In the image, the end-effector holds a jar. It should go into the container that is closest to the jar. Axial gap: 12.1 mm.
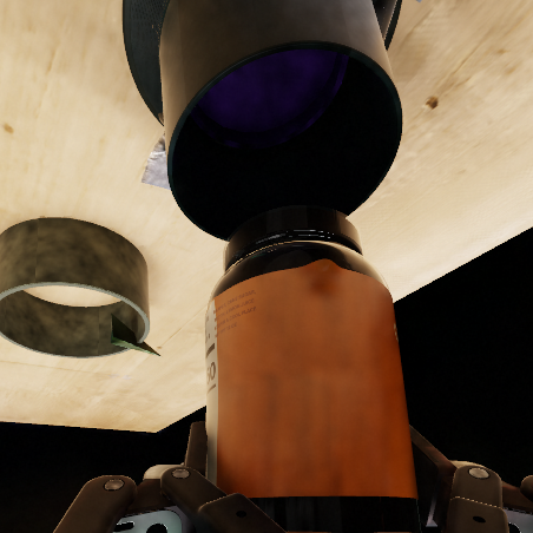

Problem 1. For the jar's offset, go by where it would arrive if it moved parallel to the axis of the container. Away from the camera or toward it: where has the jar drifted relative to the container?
Away from it

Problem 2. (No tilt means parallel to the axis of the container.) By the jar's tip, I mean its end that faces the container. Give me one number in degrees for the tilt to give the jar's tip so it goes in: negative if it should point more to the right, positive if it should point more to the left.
+4.9°

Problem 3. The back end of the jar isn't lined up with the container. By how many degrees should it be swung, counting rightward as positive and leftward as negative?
+4.9°
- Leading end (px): (290, 254)
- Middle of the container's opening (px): (281, 170)
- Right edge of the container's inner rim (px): (396, 137)
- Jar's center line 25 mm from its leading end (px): (294, 309)
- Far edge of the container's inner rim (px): (292, 239)
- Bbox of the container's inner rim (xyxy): [173, 49, 397, 243]
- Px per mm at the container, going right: 3.0
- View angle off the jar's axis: 55.0°
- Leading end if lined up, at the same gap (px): (286, 198)
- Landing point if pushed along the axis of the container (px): (286, 230)
